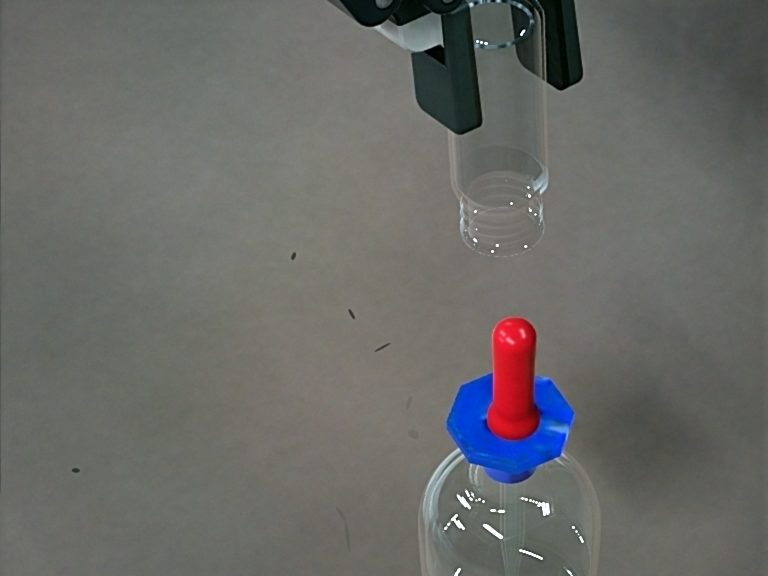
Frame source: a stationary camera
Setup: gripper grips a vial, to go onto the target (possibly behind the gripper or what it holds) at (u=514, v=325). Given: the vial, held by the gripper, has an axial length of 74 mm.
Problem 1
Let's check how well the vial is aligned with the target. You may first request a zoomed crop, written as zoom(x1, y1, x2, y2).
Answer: zoom(340, 100, 650, 410)
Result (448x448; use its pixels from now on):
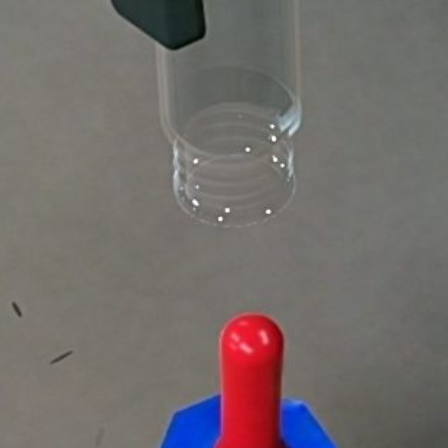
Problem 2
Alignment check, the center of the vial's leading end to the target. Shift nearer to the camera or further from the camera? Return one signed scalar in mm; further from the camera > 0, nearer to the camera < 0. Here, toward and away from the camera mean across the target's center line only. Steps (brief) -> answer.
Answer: Leading end at [234, 188], target at [252, 326]
Gap along the axis ≈ 34.4 mm
Pushed straight on, it lands at [234, 307]
Its miss has a component of 19.3 px further from the camera
Scale that way ≈ 3.83 px/mm
Offset = 19.3 / 3.83 = 5.0 mm
Answer: -5.0
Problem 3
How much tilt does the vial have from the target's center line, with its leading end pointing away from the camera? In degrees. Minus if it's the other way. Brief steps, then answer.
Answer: Leading end at [234, 188]
30 mm back along its center line: [228, 66]
If it were straight, that would be at [235, 78]
The difference has a component of 12.8 px further from the camera
At about 3.85 px/mm, that's 12.8 / 3.85 = 3.3 mm
Its rear end leans asin(3.3 / 30) = 6° that way, so its leading end points nearer to the camera
Answer: -6
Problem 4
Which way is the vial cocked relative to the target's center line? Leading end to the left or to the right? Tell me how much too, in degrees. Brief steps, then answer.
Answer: Leading end at [234, 188]
30 mm back along its center line: [228, 66]
If it were straight, that would be at [235, 78]
The difference has a component of 6.4 px to the left
At about 5.41 px/mm, that's 6.4 / 5.41 = 1.2 mm
Its rear end leans asin(1.2 / 30) = 2° that way, so its leading end points to the right
Answer: 2° right
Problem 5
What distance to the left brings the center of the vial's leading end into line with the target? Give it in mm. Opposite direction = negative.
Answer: -3.6
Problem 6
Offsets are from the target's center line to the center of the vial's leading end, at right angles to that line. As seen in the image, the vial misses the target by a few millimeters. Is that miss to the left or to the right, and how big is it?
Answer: To the left, 3.6 mm
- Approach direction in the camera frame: [0.03, 0.66, 0.75]
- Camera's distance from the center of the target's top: 70.6 cm
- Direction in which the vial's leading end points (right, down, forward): [0.07, 0.74, 0.67]
